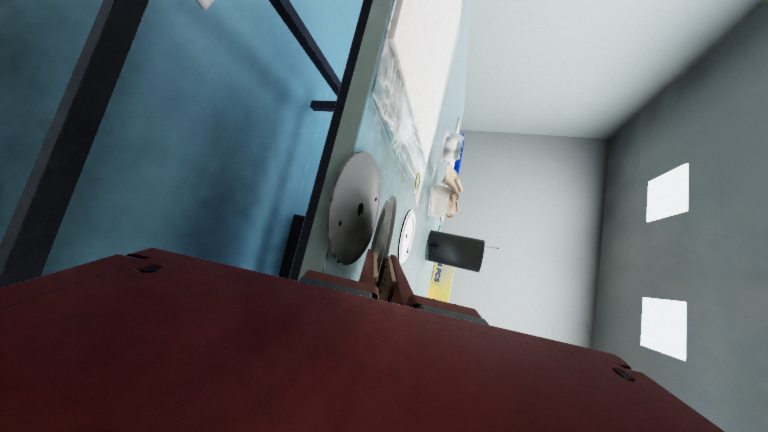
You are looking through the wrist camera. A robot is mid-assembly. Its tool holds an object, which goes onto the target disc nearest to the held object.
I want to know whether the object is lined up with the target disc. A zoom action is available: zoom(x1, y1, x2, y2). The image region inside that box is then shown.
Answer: zoom(160, 82, 510, 432)
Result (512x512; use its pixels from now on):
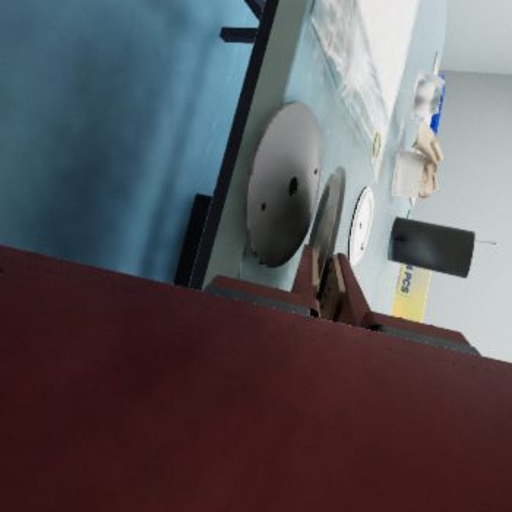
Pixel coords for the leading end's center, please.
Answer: [311, 249]
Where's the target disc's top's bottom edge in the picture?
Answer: [275, 268]
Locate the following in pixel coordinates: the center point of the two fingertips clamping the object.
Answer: [318, 275]
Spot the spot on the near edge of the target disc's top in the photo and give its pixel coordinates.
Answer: [253, 170]
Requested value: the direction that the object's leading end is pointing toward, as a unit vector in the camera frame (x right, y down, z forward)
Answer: [-0.96, -0.25, -0.09]
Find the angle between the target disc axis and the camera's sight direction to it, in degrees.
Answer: 66°
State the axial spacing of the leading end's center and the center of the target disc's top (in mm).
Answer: 20 mm
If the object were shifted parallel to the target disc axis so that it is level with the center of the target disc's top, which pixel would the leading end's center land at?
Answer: [279, 241]
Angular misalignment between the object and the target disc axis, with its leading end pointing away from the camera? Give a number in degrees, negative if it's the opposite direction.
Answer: -23
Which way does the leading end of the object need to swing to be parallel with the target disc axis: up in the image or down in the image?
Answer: Down
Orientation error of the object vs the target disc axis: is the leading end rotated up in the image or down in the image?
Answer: Up
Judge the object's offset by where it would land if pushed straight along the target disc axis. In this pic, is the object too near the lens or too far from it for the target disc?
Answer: Too near
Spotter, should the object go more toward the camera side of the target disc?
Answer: No
